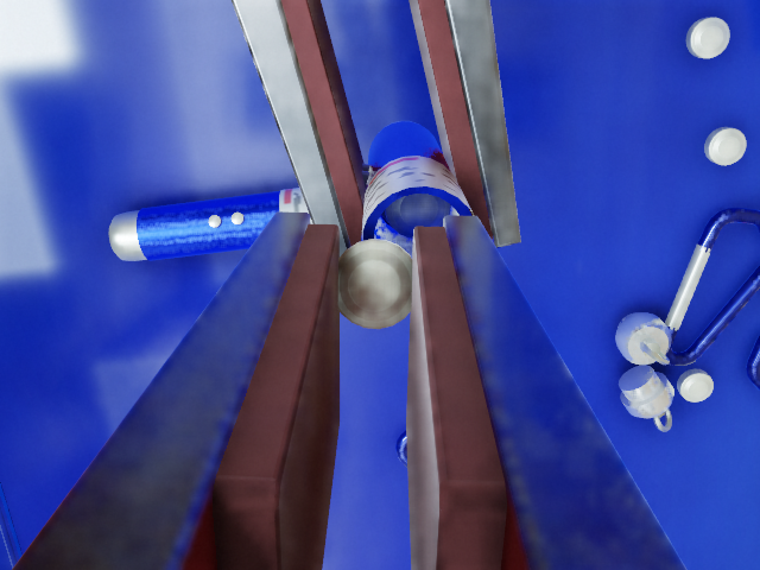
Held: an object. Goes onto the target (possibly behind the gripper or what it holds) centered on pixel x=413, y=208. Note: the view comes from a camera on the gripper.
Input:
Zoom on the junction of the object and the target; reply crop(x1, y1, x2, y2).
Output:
crop(250, 180, 460, 390)
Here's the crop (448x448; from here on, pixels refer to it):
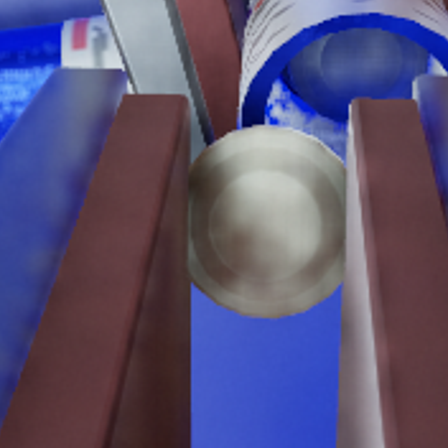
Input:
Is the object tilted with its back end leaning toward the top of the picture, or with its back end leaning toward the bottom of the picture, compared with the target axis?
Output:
Up
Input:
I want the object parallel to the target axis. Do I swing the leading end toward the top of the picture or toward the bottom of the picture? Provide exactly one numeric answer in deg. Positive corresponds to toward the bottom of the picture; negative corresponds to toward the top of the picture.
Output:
-14
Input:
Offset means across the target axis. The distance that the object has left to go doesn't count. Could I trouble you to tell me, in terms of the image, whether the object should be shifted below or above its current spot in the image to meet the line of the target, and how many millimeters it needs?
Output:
Above, 2.1 mm
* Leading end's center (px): (268, 217)
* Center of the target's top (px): (349, 60)
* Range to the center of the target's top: 9.5 cm
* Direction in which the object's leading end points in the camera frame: [0.02, -0.11, 0.99]
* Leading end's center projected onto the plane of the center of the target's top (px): (277, 92)
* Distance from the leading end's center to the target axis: 4.9 mm
